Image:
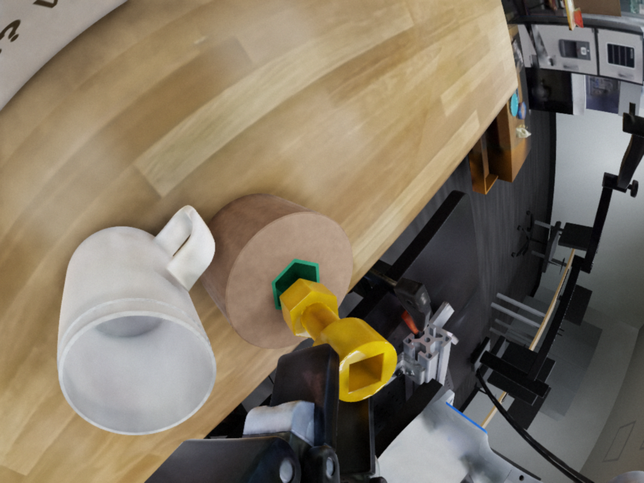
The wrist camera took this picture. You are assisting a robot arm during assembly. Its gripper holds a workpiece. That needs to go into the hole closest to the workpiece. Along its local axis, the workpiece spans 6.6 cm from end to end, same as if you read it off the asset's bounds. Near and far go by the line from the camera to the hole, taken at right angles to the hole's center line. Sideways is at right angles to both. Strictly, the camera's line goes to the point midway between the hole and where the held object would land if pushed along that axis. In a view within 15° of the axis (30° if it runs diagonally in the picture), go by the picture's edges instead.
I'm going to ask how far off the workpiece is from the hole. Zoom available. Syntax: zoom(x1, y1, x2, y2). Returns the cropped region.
zoom(210, 200, 410, 400)
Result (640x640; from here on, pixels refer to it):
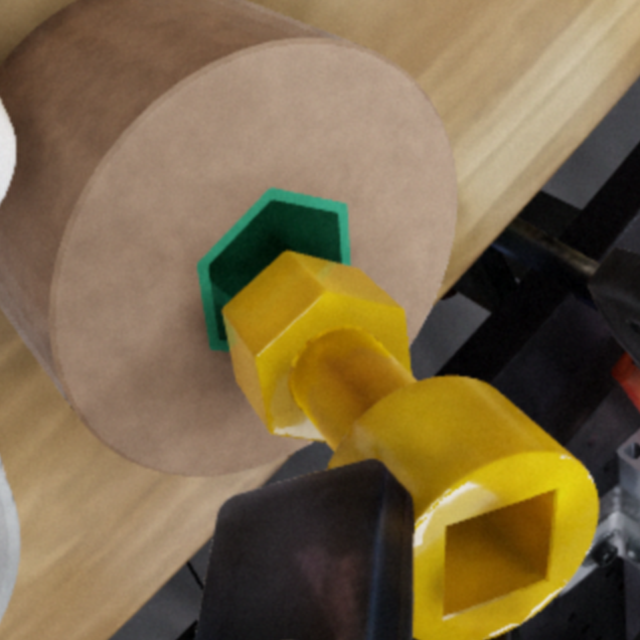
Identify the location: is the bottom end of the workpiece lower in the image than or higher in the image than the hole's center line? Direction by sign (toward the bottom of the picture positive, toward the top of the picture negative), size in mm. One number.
+4.7
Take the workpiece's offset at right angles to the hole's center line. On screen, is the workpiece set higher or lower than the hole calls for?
lower
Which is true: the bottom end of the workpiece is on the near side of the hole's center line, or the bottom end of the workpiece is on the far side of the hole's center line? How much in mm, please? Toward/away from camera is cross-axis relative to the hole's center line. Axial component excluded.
Far side, 4.0 mm
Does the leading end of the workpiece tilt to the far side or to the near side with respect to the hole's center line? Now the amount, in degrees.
Far side, 14 deg
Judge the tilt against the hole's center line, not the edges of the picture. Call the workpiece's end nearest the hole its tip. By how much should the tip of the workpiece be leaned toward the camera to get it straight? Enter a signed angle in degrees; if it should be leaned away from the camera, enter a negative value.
14°
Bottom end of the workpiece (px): (297, 325)
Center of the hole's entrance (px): (279, 276)
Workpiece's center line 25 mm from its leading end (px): (356, 395)
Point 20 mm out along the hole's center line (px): (348, 329)
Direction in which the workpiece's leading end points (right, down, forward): [-0.40, -0.25, 0.88]
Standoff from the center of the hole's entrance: 6.7 mm
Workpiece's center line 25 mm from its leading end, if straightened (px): (390, 398)
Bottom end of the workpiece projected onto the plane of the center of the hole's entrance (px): (275, 307)
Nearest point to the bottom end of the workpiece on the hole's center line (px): (301, 293)
